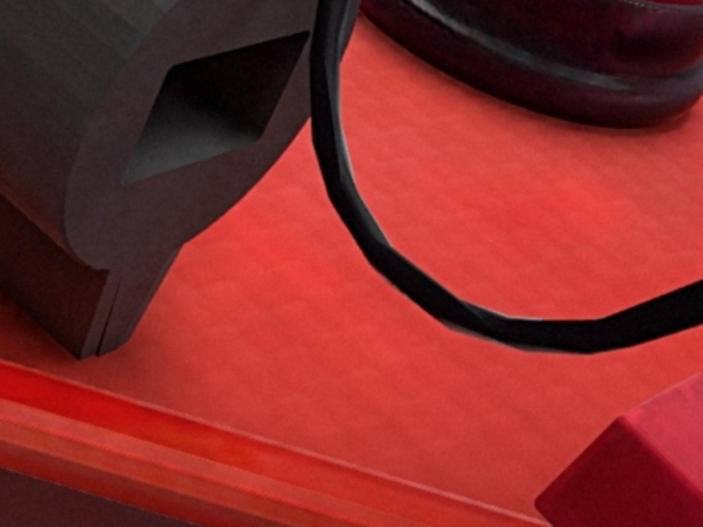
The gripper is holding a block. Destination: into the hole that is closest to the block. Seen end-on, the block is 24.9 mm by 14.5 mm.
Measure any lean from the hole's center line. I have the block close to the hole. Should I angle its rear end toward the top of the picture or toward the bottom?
Top
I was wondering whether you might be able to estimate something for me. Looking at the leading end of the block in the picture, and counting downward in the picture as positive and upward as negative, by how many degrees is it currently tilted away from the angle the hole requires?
-5.7°
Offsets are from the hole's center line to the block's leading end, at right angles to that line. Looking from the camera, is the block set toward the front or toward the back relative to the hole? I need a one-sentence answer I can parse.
It is set toward the back.
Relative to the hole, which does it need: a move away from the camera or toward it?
toward
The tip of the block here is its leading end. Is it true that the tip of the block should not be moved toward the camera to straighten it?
Yes
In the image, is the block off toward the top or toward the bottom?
Bottom
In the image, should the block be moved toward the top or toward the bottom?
Top
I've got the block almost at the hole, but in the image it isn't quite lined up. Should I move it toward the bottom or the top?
top
